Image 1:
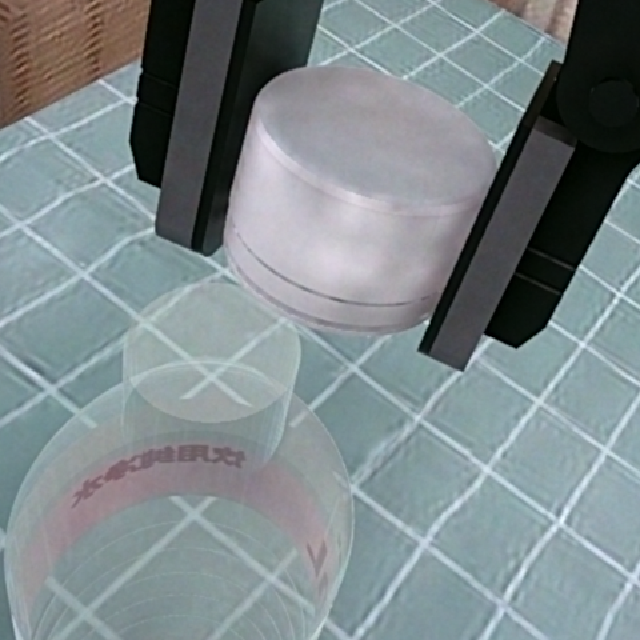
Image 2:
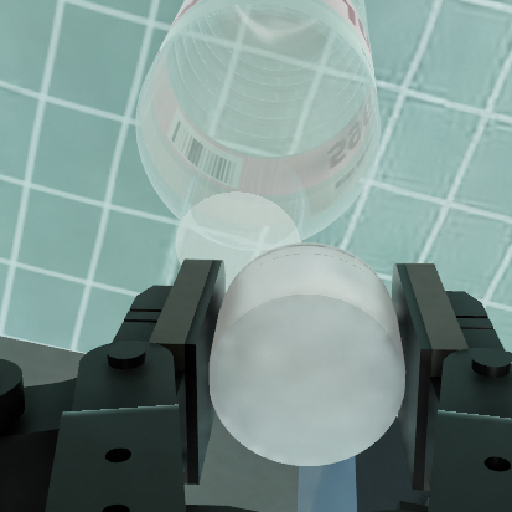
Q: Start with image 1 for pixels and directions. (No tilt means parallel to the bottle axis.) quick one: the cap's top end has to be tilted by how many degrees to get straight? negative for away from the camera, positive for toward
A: +9°
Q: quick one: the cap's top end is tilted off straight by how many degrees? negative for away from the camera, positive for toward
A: -9°
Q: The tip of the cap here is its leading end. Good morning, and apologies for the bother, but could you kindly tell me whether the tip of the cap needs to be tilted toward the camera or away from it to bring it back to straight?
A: Away
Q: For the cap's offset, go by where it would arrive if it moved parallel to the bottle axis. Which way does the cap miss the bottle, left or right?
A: right
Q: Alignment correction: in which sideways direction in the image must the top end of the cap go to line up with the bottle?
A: Left
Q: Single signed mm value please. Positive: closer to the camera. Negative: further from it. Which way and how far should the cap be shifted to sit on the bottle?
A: -2.4
